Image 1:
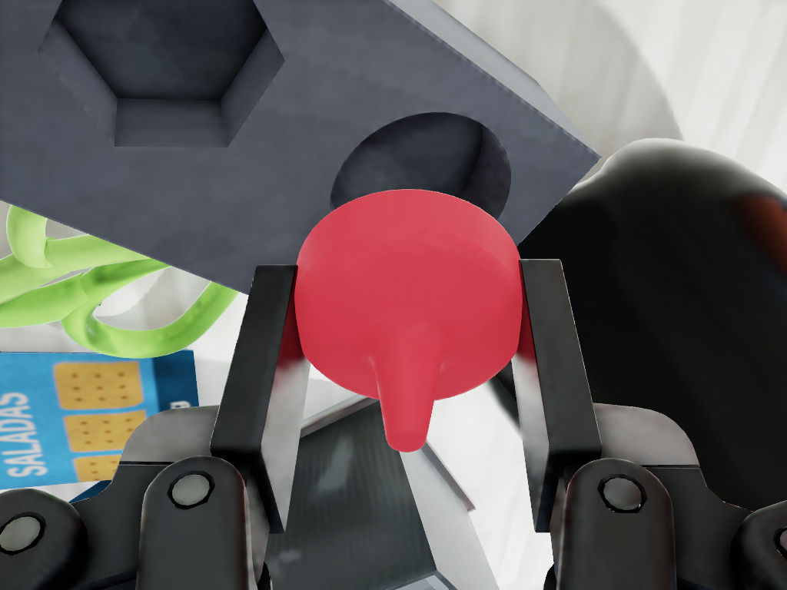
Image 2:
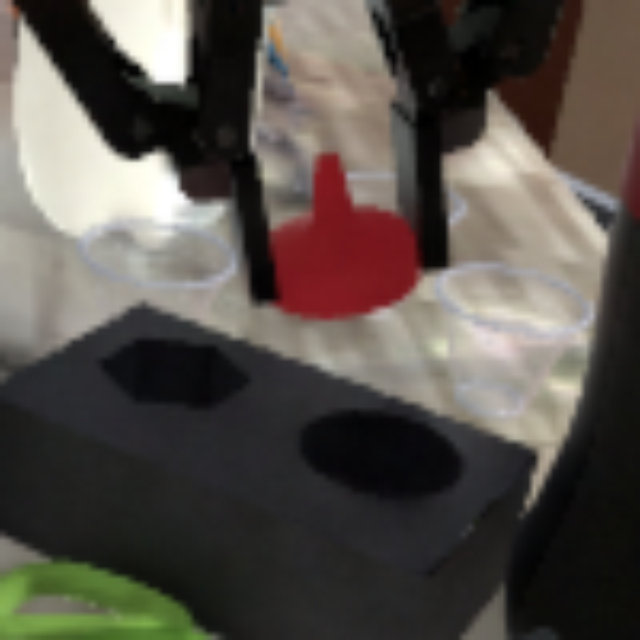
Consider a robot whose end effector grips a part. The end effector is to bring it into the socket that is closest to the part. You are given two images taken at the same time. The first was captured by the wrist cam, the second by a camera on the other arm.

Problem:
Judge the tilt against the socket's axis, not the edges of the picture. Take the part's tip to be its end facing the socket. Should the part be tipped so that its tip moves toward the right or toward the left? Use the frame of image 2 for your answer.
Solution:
Its tip should move toward the left.
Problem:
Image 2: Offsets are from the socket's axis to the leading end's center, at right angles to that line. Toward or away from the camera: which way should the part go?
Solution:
Toward the camera
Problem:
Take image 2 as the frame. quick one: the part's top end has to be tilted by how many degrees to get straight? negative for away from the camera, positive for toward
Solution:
-5.0°
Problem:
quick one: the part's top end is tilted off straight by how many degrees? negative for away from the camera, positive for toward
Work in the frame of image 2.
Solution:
+5.0°
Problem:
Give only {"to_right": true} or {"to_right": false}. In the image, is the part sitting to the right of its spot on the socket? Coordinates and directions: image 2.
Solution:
{"to_right": false}
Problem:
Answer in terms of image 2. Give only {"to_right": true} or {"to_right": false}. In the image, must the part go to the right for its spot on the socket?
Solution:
{"to_right": true}
